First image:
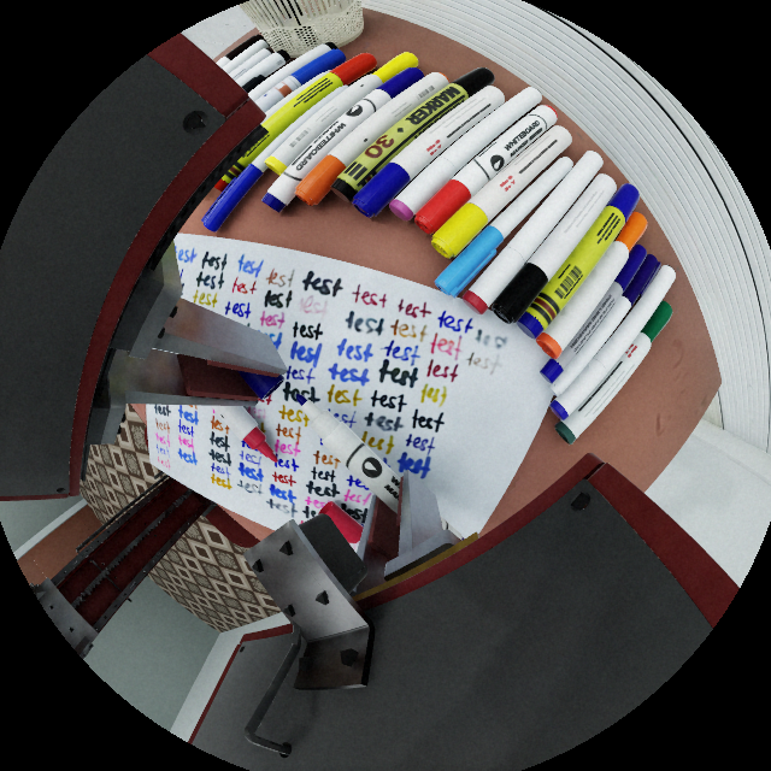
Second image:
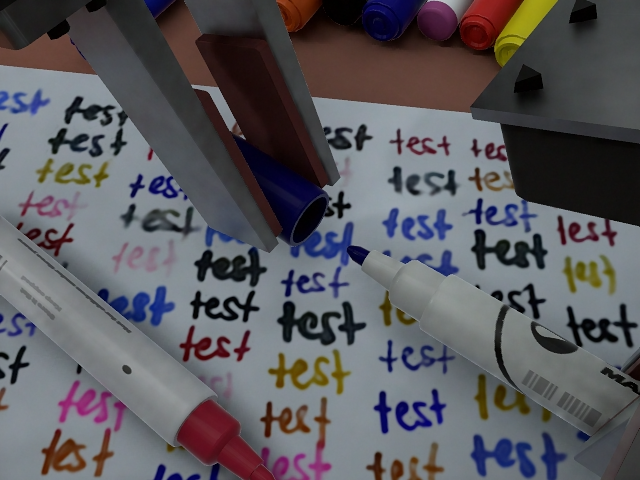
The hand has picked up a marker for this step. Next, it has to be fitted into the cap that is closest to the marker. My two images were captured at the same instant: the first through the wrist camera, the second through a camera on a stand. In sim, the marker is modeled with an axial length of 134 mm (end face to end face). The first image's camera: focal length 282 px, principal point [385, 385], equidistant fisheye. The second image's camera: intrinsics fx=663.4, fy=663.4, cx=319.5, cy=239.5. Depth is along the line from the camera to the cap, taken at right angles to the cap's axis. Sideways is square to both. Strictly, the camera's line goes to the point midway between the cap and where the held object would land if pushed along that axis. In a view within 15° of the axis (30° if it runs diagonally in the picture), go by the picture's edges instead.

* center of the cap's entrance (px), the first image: [273, 389]
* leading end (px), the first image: [296, 393]
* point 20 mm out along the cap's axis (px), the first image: [300, 418]
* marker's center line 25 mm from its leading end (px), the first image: [329, 428]
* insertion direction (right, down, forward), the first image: [-0.67, -0.73, -0.14]
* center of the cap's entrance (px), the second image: [310, 220]
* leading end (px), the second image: [346, 247]
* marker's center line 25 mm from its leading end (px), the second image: [429, 297]
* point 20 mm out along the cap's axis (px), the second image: [374, 264]
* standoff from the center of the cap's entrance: 9.2 mm
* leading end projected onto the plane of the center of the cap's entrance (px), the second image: [318, 228]
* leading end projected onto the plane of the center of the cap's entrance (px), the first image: [284, 381]
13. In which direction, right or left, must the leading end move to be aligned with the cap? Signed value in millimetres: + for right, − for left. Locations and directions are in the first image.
-7.2
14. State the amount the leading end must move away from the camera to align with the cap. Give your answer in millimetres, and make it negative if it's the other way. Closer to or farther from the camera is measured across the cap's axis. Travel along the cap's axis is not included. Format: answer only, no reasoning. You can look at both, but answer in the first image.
-5.9
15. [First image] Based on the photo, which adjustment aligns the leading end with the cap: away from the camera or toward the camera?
toward
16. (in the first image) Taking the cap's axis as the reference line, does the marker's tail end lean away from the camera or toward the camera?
toward
